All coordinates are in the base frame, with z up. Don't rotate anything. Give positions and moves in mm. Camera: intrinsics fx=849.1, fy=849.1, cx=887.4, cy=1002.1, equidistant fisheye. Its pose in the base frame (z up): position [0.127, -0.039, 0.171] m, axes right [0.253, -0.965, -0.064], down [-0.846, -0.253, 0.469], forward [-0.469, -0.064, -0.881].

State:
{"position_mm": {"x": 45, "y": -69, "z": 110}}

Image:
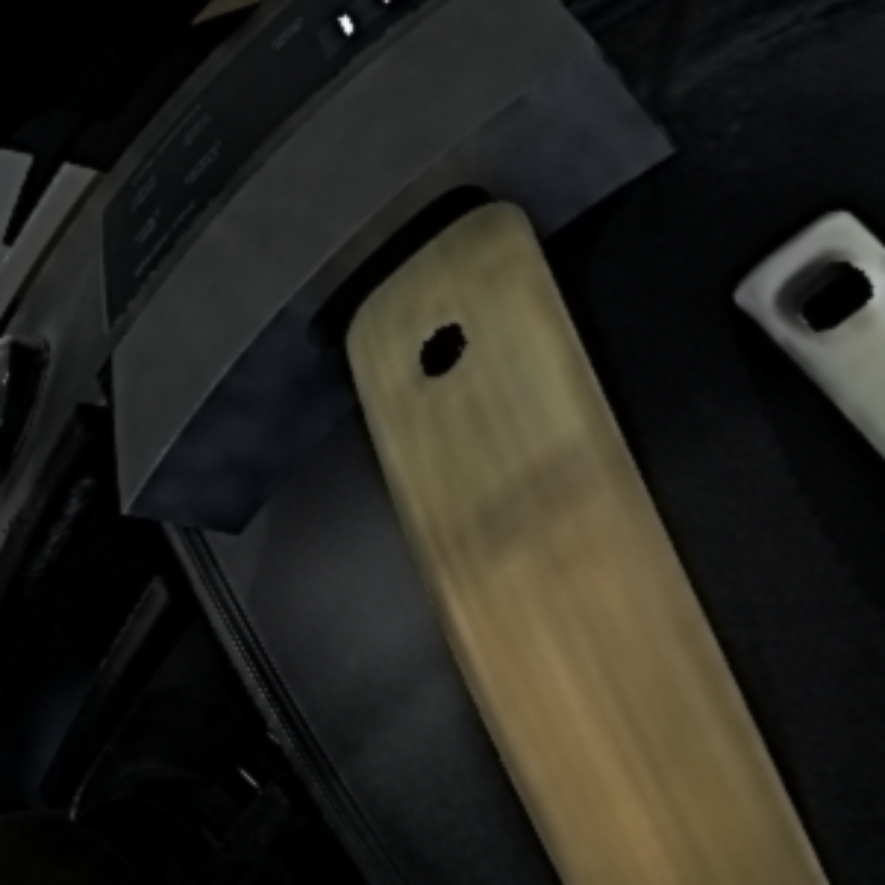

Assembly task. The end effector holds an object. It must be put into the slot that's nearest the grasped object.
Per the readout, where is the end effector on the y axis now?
-69
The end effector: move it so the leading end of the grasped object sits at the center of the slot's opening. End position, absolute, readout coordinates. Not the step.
{"x": 45, "y": -65, "z": 111}
